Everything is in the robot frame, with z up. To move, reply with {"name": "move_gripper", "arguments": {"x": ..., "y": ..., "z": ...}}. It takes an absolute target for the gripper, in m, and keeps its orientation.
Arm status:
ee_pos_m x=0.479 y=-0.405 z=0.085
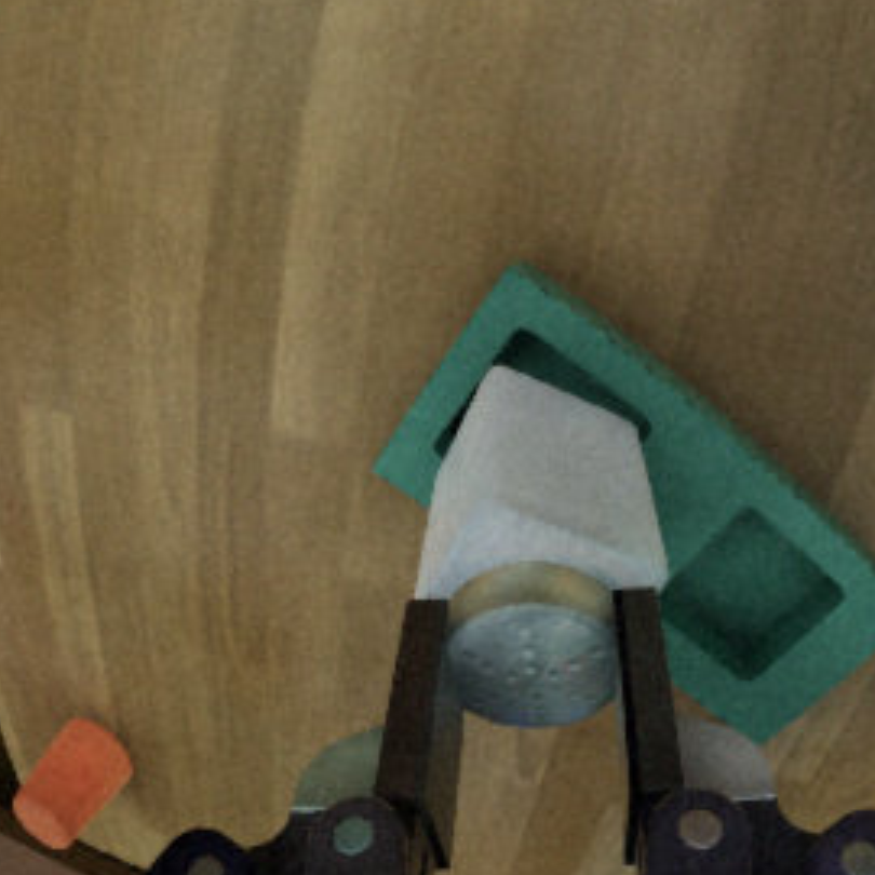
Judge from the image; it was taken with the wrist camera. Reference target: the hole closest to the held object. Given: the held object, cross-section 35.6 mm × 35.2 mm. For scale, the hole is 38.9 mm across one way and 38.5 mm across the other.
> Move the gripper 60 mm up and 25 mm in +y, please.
{"name": "move_gripper", "arguments": {"x": 0.479, "y": -0.380, "z": 0.145}}
